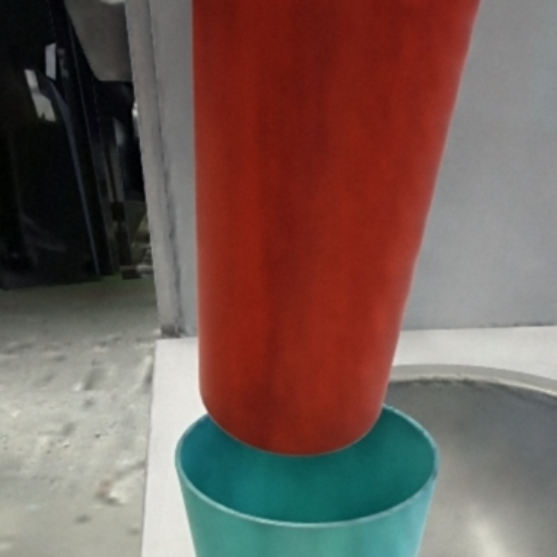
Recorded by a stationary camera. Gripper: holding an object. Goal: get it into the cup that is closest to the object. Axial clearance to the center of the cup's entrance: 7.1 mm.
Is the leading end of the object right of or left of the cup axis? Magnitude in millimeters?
Left, 3.2 mm
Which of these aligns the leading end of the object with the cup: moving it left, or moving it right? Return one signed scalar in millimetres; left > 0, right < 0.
-3.2
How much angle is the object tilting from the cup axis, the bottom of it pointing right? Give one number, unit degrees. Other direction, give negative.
-5.2
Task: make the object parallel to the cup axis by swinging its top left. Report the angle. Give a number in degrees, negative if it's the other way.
5.2
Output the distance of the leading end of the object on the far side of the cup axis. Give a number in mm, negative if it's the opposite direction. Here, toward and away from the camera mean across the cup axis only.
7.9
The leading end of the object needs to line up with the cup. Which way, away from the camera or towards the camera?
Towards
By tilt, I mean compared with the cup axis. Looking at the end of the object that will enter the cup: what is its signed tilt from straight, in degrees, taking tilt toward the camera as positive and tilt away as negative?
-14.7°
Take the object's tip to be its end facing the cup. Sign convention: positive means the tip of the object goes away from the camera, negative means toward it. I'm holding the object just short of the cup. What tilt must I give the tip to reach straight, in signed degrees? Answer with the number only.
-14.7
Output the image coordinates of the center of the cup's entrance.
(308, 449)
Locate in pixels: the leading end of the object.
(291, 394)
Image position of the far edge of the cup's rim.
(307, 392)
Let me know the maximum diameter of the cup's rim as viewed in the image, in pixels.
254 px
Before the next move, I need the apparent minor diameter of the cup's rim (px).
129 px
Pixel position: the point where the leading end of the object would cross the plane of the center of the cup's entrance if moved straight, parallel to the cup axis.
(291, 428)
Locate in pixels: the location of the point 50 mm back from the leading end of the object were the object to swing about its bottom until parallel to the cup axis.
(290, 83)
